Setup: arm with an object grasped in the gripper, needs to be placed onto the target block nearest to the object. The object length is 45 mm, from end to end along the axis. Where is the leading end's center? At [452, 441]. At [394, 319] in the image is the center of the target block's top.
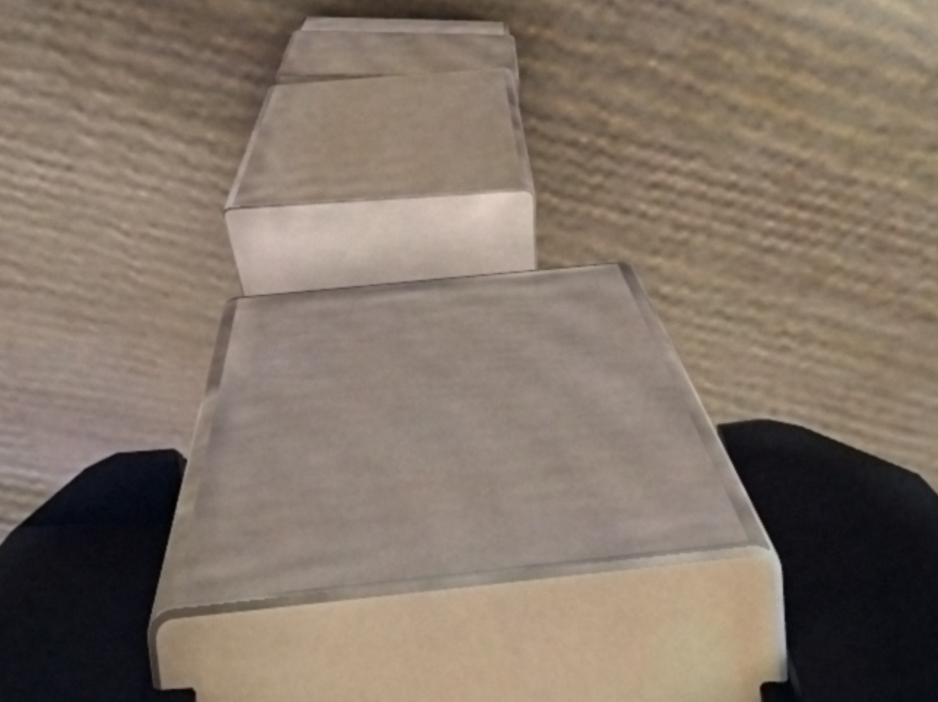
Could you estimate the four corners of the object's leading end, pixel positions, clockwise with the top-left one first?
[223, 295], [635, 248], [650, 566], [299, 605]

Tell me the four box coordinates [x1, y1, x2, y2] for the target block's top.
[219, 188, 546, 431]

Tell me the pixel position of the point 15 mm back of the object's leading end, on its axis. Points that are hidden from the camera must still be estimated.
[456, 571]

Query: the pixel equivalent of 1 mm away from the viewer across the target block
7.8

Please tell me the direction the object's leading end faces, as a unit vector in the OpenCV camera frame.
[-0.04, -0.44, 0.90]

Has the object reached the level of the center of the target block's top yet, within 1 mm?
no

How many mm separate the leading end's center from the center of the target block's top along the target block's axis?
26.0 mm

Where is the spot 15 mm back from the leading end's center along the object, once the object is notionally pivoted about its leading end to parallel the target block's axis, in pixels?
[449, 593]

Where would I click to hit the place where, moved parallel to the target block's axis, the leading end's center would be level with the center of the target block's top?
[456, 264]

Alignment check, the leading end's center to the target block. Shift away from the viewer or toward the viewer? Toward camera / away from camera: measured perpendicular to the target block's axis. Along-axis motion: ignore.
away

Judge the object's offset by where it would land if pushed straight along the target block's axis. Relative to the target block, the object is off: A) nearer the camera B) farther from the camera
A

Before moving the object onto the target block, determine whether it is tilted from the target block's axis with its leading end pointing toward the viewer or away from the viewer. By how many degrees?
8 degrees away

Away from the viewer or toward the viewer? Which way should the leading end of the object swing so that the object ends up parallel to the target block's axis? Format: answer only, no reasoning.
toward

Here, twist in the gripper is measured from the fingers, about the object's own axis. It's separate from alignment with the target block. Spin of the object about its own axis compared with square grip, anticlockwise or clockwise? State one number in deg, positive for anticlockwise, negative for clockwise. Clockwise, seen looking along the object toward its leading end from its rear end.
2

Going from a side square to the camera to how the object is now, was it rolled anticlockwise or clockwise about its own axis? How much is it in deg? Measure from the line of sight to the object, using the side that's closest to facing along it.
6 degrees anticlockwise

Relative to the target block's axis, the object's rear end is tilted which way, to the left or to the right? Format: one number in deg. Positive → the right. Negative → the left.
1

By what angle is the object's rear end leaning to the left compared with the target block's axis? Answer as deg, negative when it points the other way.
-1

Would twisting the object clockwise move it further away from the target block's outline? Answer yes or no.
No

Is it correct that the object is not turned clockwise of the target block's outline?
Yes
